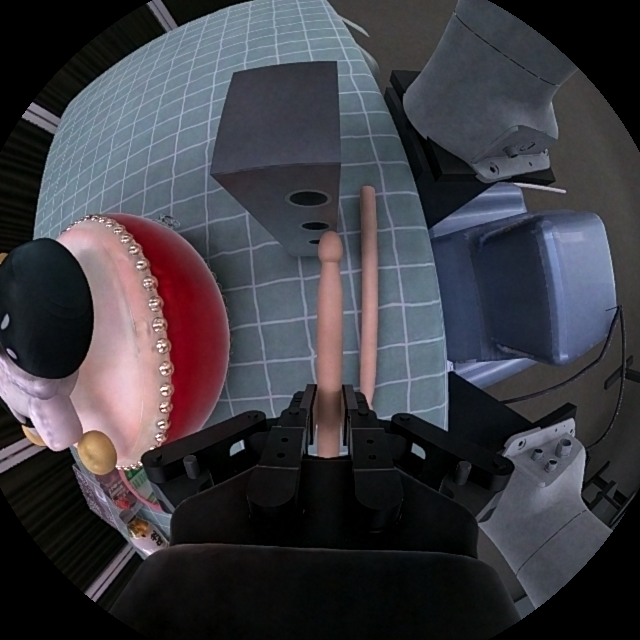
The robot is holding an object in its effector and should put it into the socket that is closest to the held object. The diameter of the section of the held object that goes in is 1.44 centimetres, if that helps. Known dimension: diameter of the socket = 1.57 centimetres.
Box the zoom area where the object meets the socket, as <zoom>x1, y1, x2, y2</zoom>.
<zoom>270, 210, 400, 340</zoom>
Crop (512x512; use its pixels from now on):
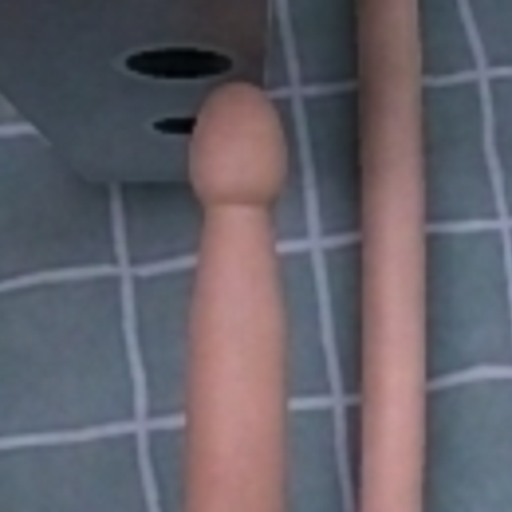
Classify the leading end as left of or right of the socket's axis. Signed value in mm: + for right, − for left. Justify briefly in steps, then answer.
Leading end at (238, 83), socket at (179, 64)
Gap along the axis ≈ 2.4 mm
Pushed straight in, it lands at (238, 68)
Its miss has a component of 58.9 px right
Scale that way ≈ 6.92 px/mm
Offset = 58.9 / 6.92 = 8.5 mm
Answer: 8.5
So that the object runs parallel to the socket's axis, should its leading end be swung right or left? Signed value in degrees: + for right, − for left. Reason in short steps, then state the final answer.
Leading end at (238, 83)
50 mm back along its center line: (237, 426)
If it were straight, that would be at (236, 427)
The difference has a component of 1.3 px right
At about 6.94 px/mm, that's 1.3 / 6.94 = 0.2 mm
Its rear end leans asin(0.2 / 50) = 0° that way
Answer: 0
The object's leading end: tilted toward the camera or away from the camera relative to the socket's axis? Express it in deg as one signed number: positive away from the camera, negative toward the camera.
-2
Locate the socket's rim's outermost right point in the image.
(234, 64)
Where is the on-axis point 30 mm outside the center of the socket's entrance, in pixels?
(177, 269)
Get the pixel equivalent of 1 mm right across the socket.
7.0
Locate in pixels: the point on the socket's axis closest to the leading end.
(179, 80)
